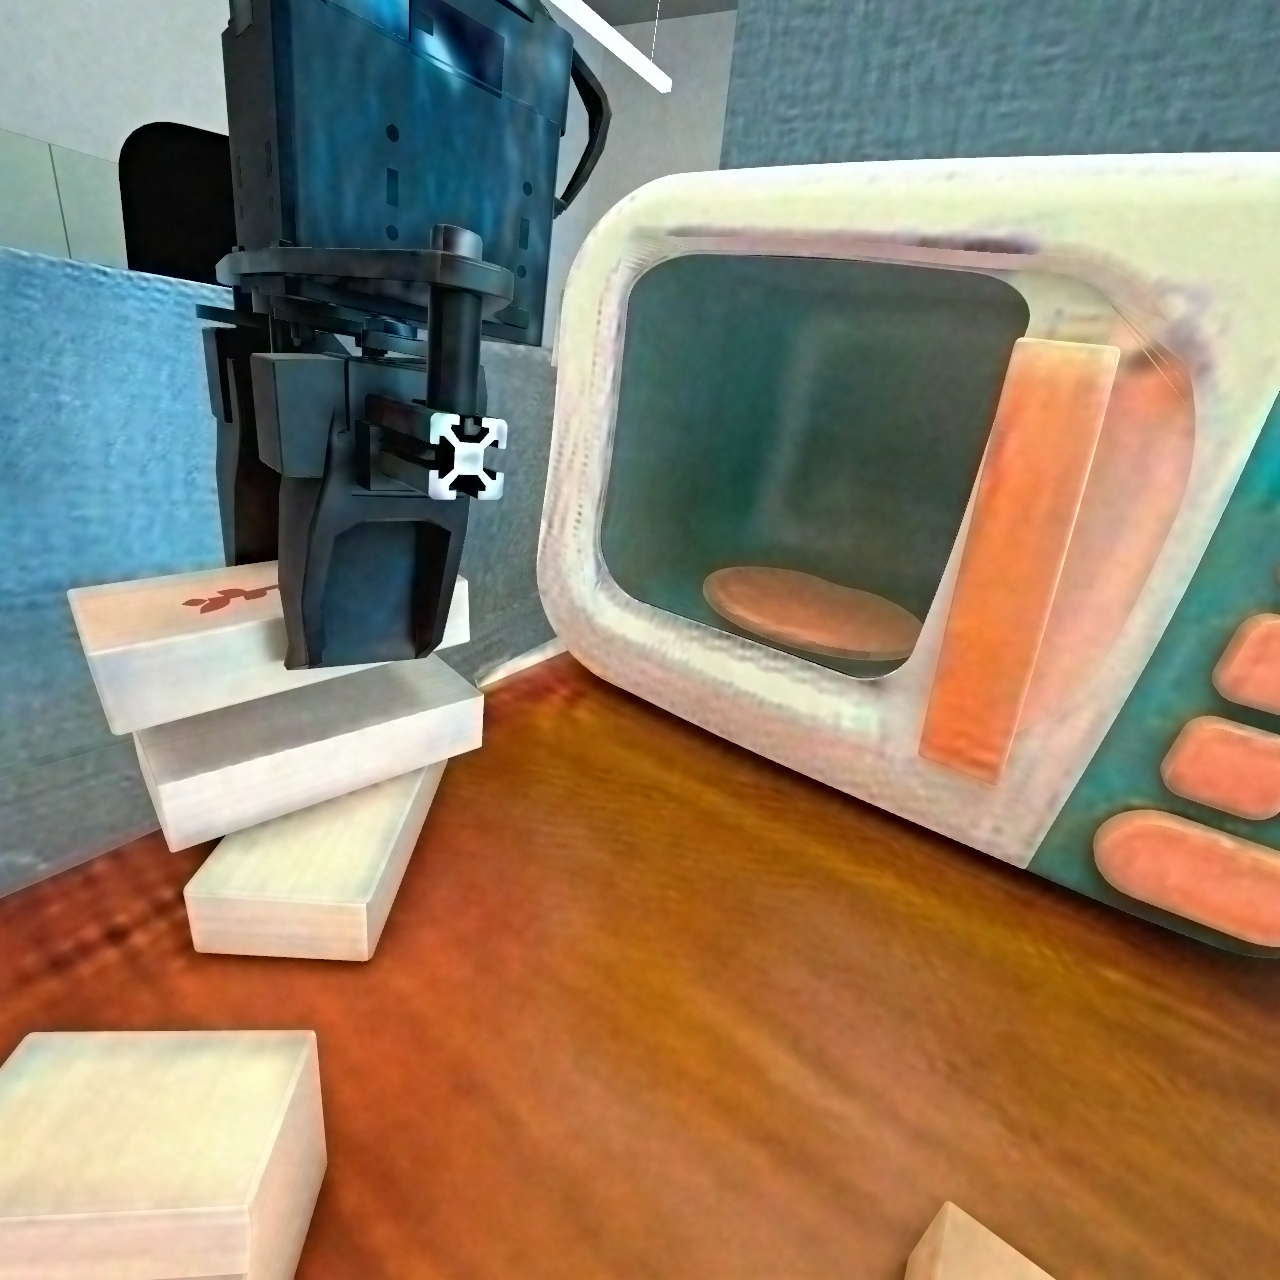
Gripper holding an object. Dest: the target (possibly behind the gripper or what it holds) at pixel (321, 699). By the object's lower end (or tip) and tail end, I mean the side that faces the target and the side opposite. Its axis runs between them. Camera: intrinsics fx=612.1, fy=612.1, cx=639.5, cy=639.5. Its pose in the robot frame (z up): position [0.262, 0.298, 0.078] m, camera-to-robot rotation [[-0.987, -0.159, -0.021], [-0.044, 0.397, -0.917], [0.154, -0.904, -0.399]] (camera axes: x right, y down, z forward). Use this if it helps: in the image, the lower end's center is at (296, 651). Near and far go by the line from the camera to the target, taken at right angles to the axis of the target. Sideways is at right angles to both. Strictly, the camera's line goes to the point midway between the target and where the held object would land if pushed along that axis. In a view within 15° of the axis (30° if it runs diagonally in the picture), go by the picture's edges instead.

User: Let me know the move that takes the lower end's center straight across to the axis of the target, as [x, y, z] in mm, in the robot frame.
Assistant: [-2.8, -2.8, 0.0]
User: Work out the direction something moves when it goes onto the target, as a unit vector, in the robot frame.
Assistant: [0.00, 0.00, -1.00]
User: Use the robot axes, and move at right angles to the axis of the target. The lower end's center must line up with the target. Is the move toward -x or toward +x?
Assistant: -x
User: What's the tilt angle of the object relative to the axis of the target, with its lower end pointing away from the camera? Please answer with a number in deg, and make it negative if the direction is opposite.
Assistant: 0
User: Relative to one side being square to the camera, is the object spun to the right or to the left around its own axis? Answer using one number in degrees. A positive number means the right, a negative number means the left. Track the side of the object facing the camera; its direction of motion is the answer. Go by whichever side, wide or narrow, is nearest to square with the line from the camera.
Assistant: 13
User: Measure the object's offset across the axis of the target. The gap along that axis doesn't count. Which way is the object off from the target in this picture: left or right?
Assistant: left
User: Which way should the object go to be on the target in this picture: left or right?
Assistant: right
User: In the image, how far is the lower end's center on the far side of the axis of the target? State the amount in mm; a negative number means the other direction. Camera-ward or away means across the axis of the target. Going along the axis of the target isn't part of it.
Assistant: -1.0
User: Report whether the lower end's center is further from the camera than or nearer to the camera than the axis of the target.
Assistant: nearer
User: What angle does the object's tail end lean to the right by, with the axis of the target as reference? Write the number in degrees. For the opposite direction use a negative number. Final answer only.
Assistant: -4
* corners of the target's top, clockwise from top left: (123, 703), (425, 644), (486, 695), (154, 786)
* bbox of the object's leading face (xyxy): [89, 597, 471, 738]
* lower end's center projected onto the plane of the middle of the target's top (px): (300, 703)
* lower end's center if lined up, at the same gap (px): (318, 647)
